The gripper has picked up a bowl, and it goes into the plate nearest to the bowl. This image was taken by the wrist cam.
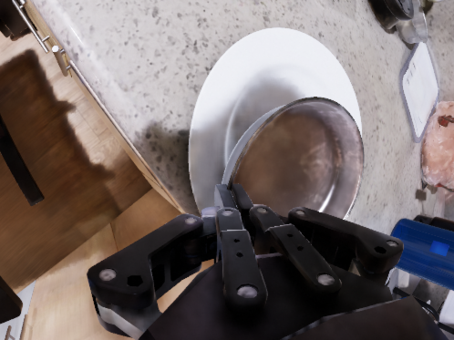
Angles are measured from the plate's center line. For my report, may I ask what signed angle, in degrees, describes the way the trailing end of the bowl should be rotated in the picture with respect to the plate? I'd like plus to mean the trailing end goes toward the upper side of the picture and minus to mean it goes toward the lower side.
+10°
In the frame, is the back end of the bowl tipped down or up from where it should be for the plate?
down
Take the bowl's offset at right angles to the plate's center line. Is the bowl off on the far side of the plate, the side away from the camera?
No
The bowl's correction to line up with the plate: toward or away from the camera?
Away
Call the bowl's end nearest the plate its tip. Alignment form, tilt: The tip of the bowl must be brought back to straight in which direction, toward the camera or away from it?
The tip must be brought back 3° toward the camera.
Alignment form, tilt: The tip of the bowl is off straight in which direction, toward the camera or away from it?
The tip is off straight by 3° away from the camera.
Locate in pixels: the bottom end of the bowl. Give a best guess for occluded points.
x=286, y=179
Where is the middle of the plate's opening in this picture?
x=300, y=149
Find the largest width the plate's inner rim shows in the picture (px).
224
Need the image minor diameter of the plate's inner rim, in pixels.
161
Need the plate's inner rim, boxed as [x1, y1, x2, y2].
[196, 33, 359, 257]
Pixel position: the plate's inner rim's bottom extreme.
x=274, y=258
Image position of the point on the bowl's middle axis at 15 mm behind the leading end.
x=298, y=186
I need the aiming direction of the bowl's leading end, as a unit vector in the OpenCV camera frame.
[-0.21, -0.23, 0.95]
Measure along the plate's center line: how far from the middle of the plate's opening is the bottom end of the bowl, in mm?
20.2 mm
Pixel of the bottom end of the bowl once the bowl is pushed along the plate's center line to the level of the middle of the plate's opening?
x=271, y=175
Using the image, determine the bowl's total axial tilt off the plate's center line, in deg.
10
